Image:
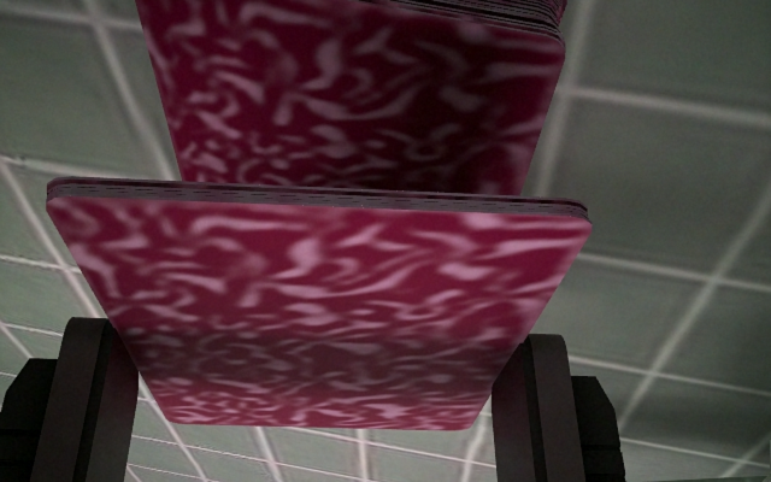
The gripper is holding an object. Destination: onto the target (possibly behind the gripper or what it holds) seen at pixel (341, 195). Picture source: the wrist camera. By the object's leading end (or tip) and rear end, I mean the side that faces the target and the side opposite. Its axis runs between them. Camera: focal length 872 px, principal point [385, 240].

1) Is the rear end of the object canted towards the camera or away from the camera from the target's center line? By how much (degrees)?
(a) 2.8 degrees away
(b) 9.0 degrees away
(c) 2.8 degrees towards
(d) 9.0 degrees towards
a

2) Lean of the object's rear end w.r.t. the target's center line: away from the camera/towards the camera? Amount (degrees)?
away, 2.8 degrees

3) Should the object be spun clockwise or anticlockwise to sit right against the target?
anticlockwise

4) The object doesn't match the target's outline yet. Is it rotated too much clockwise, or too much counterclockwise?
It's rotated too much clockwise.

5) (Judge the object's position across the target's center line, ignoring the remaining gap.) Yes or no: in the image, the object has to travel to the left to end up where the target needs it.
Yes

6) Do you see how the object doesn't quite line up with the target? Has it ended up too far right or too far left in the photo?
It's ended up too far right.

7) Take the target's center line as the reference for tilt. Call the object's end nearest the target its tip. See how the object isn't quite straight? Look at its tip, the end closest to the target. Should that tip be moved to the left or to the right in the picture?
Right

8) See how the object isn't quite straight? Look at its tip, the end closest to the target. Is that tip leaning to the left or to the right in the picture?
Left

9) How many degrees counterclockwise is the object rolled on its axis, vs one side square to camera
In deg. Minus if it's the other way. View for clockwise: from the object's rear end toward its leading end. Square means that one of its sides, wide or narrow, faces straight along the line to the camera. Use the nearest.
0.3

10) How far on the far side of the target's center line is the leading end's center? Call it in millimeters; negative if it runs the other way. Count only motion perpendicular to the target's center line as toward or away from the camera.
-4

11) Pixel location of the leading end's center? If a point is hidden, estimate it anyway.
[319, 336]

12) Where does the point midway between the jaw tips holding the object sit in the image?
[319, 368]

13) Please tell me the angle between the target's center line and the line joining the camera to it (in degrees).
57.0 degrees

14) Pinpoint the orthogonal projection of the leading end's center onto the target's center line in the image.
[301, 342]

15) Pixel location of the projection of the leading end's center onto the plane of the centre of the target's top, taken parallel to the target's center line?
[357, 186]

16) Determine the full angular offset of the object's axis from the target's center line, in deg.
11.6 degrees

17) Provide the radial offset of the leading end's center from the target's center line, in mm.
4 mm
